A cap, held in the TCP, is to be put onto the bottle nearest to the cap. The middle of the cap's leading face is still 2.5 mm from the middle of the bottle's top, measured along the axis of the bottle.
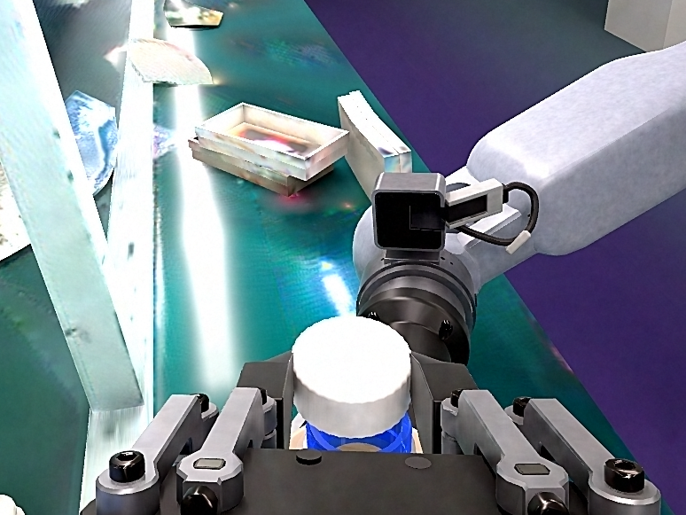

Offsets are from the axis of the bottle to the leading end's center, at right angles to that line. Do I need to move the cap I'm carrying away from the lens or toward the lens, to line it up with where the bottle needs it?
I need to move it toward the lens.
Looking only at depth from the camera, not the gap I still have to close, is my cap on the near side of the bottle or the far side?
It's on the far side.
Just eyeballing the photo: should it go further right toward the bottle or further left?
It should go further right.
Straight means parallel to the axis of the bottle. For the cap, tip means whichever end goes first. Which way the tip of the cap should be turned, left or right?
It should be turned to the right.
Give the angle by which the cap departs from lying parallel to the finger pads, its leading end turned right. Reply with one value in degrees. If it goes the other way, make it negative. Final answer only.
0
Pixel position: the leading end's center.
[350, 390]
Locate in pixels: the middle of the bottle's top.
[358, 418]
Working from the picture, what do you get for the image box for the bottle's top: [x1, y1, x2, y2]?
[308, 381, 409, 459]
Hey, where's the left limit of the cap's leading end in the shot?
[291, 389]
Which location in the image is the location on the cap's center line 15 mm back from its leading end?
[351, 354]
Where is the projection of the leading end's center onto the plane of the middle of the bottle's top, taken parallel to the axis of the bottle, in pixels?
[350, 396]
